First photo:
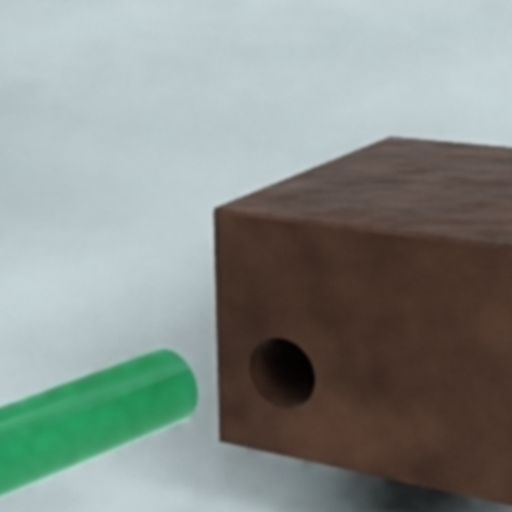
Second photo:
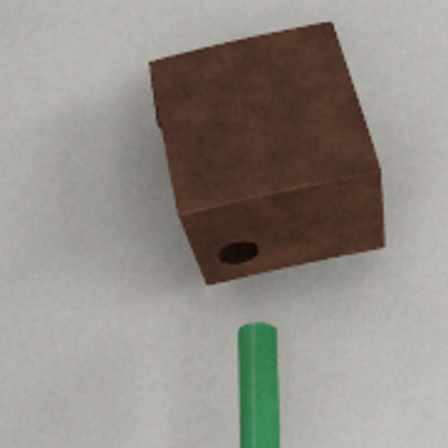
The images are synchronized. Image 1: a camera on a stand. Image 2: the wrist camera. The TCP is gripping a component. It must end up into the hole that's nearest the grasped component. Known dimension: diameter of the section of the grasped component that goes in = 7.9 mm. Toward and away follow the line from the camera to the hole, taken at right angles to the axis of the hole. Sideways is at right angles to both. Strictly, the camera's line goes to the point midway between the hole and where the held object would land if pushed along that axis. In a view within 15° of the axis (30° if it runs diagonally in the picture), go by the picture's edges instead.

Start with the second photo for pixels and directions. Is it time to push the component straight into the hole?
Not yet. Swing the component's back end 9° right, pivoting on its leading end. Shift the component 6.5 mm away from the camera. Then push it straight in.
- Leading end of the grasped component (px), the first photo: (169, 385)
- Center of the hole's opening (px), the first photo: (281, 373)
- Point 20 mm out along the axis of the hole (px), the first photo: (187, 430)
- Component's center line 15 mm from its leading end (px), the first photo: (62, 427)
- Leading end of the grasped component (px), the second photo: (257, 331)
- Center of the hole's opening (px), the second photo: (238, 252)
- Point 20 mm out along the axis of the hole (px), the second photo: (255, 330)
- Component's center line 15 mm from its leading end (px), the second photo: (259, 399)
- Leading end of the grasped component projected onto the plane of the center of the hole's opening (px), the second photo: (236, 235)
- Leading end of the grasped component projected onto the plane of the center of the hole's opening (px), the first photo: (286, 320)
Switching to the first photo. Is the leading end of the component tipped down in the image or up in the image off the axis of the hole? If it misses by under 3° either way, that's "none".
Down
